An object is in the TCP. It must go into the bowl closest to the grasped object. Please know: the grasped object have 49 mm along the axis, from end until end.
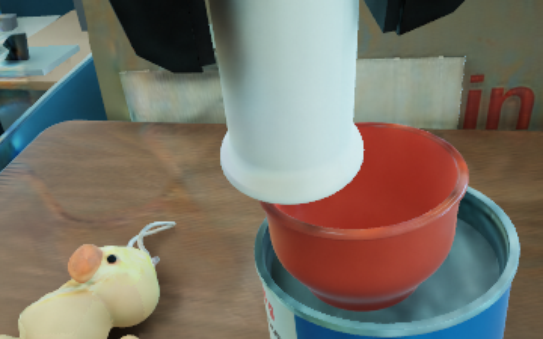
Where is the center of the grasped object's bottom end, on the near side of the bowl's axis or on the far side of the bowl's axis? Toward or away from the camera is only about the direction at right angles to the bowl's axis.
Near side
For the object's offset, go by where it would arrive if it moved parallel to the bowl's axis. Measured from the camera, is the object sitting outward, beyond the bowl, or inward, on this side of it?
Inward
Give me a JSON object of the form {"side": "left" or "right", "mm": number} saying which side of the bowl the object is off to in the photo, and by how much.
{"side": "left", "mm": 14.0}
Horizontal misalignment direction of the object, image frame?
left
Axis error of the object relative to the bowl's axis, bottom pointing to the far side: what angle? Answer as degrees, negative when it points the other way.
12
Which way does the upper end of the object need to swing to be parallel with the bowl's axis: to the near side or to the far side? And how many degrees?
12 deg to the far side
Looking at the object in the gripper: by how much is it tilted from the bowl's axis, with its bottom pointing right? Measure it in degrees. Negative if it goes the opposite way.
-3
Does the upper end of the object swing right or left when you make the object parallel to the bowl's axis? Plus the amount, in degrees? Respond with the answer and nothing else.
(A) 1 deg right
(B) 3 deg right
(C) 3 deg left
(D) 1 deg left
C
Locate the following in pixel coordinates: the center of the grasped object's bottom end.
(291, 153)
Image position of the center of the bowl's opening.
(357, 170)
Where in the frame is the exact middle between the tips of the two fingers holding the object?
(279, 13)
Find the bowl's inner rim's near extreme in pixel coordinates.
(365, 227)
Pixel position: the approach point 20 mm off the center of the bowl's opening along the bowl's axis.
(355, 89)
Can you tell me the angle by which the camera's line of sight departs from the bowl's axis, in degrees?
58
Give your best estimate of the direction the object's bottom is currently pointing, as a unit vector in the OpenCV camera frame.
[0.13, 0.64, 0.75]
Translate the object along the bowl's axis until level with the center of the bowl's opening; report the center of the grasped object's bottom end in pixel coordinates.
(296, 201)
